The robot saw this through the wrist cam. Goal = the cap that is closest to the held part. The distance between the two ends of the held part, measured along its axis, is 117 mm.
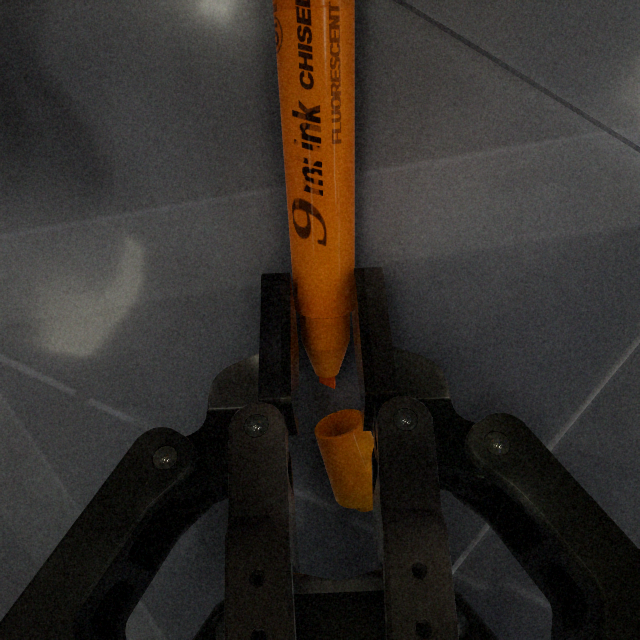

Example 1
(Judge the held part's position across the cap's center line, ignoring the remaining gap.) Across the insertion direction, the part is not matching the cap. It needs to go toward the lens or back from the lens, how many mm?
Toward the lens, 2 mm.
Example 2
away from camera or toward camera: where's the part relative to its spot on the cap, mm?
away from camera, 2 mm
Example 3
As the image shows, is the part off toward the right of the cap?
Yes
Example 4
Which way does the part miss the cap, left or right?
right
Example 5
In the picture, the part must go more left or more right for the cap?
More left
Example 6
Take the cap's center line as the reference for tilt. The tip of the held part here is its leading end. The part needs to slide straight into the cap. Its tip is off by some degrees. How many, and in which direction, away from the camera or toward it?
8 degrees, away from the camera.
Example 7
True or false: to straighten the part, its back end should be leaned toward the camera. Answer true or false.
false
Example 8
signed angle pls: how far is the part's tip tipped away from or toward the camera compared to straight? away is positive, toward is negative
+8°
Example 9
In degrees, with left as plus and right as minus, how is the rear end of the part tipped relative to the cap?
-15°
